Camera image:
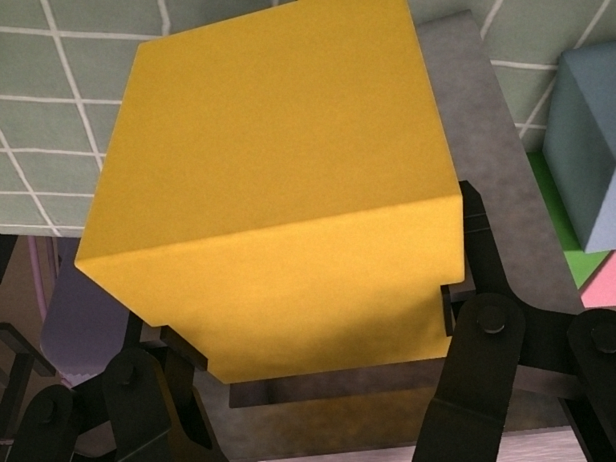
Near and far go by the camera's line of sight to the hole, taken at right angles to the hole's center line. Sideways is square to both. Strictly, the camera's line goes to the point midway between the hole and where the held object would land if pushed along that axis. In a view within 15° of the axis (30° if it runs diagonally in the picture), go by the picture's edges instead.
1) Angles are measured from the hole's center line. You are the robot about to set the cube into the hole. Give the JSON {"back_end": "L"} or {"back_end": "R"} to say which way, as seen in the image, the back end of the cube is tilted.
{"back_end": "R"}
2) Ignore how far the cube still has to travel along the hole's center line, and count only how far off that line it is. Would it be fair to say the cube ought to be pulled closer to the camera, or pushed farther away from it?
pulled
